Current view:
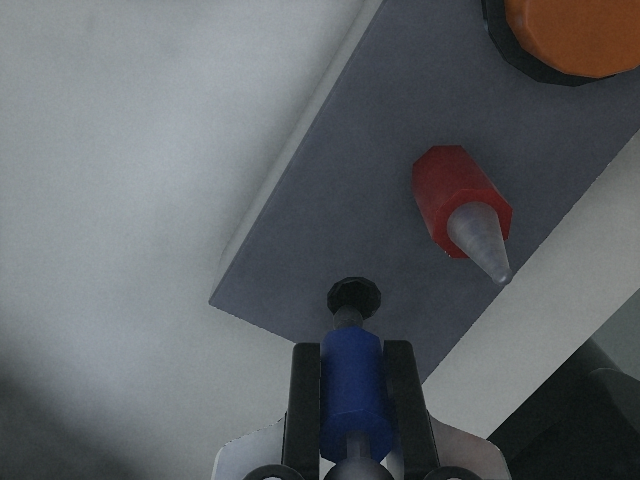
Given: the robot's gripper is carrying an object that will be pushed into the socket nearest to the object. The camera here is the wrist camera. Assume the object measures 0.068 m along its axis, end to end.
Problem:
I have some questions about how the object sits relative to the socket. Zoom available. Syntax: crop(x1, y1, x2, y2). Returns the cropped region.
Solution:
crop(270, 250, 410, 390)
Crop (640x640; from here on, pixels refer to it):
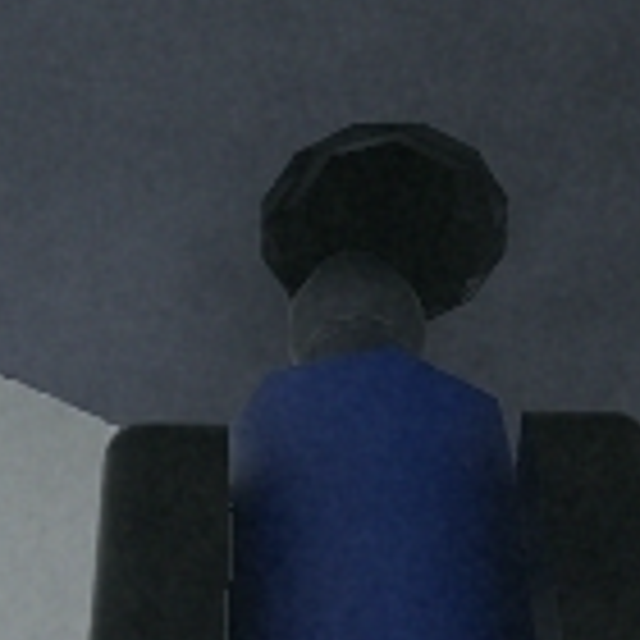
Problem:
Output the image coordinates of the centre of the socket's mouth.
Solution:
(384, 227)
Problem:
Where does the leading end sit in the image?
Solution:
(353, 281)
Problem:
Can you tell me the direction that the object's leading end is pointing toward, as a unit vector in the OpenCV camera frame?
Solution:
[0.01, -0.46, 0.89]
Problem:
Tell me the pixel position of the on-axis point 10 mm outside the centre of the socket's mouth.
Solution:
(396, 324)
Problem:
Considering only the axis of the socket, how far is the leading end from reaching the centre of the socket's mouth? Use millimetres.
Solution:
3 mm
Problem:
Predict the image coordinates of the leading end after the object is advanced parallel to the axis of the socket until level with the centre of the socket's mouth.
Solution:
(350, 256)
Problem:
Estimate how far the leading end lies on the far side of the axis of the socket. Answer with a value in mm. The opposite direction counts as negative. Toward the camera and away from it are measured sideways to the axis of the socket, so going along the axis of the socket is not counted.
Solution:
2
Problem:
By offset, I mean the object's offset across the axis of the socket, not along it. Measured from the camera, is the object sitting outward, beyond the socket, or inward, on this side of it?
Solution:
Outward
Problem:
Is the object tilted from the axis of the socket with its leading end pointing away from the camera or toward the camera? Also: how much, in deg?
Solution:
0 degrees
